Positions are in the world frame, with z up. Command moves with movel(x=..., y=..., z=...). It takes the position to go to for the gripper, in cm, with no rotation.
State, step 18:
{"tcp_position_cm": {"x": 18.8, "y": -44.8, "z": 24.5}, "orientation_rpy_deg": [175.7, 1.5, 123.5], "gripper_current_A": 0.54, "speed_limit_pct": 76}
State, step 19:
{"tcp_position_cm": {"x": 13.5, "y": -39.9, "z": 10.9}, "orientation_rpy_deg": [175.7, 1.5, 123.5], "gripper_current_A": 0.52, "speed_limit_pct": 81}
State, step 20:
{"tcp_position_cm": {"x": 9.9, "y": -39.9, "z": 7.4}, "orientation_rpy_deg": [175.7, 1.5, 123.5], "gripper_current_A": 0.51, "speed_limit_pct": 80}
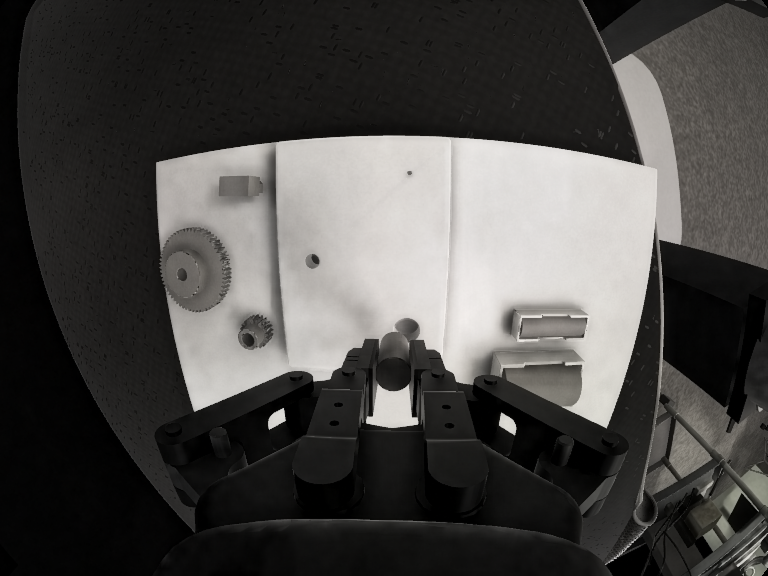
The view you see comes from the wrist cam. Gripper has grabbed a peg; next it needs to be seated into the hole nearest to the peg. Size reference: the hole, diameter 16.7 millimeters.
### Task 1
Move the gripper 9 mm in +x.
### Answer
movel(x=10.8, y=-39.9, z=7.4)
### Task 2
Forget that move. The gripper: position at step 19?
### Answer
{"x": 13.5, "y": -39.9, "z": 10.9}
